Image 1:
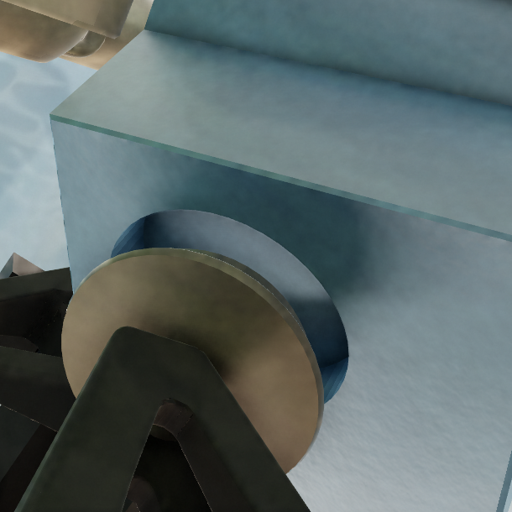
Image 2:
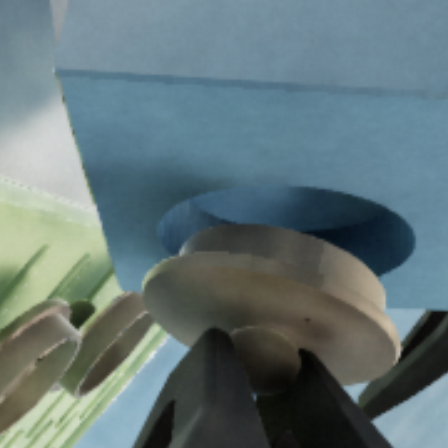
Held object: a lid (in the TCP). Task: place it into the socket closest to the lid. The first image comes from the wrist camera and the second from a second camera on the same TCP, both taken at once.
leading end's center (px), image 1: (206, 344)
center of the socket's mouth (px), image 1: (221, 318)
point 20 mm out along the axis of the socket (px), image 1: (167, 398)
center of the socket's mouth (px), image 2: (286, 243)
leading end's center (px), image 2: (283, 278)
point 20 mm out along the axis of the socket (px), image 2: (279, 352)
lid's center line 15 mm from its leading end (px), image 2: (260, 356)
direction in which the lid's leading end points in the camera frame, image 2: [0.29, -0.72, 0.63]
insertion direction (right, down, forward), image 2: [0.09, -0.80, 0.59]
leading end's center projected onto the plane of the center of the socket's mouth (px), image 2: (285, 242)
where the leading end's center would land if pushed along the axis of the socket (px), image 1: (224, 318)
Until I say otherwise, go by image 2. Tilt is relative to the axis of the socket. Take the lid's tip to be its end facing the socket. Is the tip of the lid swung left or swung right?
It's swung right.
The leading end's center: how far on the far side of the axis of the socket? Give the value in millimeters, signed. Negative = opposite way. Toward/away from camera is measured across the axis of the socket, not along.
-0.5
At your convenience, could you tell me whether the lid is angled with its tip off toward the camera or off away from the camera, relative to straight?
Away
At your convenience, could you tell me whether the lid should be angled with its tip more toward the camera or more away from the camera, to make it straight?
Toward
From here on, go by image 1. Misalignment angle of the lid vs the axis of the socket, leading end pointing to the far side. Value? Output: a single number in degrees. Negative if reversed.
13
